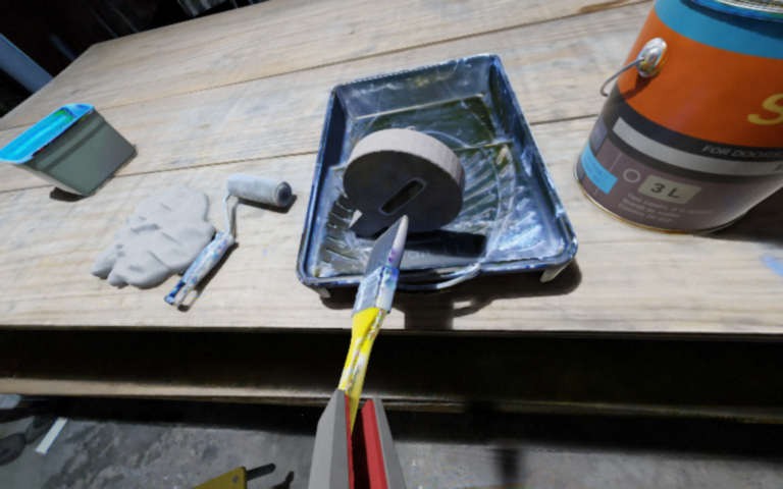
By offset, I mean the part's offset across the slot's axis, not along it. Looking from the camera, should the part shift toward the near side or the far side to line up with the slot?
Near side
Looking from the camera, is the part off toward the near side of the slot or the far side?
Far side
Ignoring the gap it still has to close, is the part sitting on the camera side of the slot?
No
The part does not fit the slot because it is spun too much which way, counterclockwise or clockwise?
counterclockwise
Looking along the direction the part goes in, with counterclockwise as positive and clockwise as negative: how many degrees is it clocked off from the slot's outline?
3.6°
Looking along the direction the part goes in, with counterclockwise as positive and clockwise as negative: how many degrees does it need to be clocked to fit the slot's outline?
-3.6°
